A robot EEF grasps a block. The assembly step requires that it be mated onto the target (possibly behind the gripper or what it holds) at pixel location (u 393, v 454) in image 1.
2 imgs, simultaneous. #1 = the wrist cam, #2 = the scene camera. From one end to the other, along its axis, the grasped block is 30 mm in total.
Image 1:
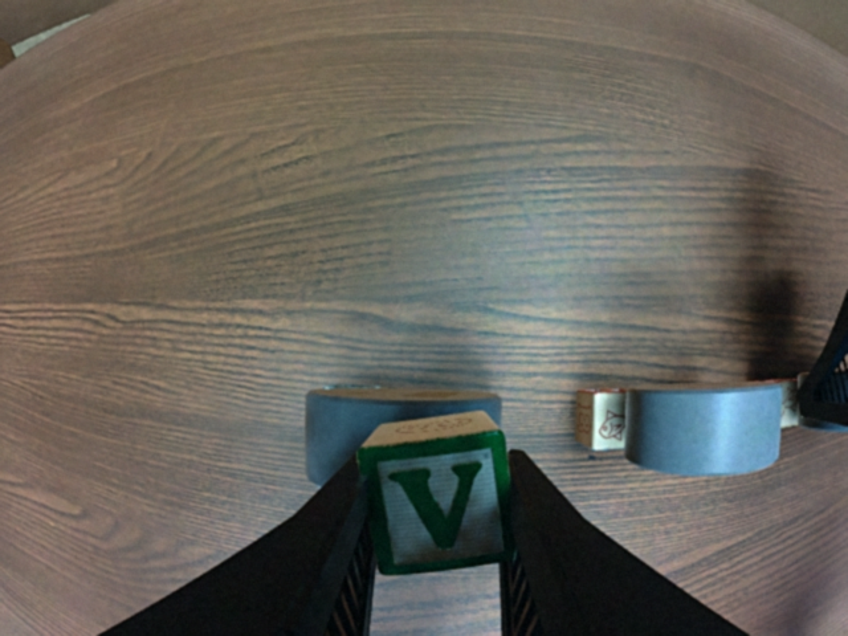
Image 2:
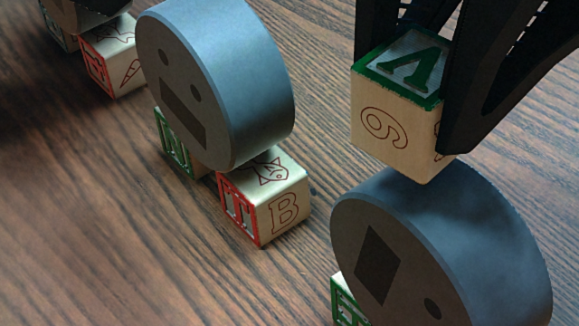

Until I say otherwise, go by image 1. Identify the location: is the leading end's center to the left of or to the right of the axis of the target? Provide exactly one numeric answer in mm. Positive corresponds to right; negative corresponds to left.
13.5

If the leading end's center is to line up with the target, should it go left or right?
Left

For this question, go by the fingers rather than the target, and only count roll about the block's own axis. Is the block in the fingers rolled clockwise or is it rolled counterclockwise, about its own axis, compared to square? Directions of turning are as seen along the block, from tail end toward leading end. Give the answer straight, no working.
Counterclockwise

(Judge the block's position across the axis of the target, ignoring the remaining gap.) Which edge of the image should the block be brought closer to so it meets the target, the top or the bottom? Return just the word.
top

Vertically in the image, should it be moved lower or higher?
Higher

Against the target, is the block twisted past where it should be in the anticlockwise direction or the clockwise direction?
anticlockwise

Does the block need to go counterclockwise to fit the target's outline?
No

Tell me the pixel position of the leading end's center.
[438, 470]

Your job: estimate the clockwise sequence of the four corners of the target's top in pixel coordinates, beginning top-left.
[365, 400], [423, 402], [421, 505], [364, 503]

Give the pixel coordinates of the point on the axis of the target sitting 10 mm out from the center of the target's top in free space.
[389, 462]

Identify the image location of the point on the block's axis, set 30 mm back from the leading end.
[439, 509]

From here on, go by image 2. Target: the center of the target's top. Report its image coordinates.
[440, 192]

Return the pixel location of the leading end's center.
[414, 139]

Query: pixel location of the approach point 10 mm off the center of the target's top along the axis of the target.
[442, 170]

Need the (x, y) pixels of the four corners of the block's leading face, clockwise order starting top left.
[347, 142], [406, 95], [481, 135], [423, 187]

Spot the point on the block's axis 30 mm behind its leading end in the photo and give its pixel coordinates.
[419, 62]

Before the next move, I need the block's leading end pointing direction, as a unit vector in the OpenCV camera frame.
[0.05, 0.71, 0.70]

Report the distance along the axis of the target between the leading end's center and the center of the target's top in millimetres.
12.6 mm

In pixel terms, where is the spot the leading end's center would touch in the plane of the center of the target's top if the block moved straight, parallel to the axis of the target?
[413, 167]

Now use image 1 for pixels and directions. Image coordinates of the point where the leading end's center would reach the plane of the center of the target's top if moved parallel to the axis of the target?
[438, 459]

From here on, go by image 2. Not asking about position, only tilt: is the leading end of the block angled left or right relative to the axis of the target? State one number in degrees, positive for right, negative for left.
-1

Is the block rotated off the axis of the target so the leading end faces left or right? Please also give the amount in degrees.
Left, 1°
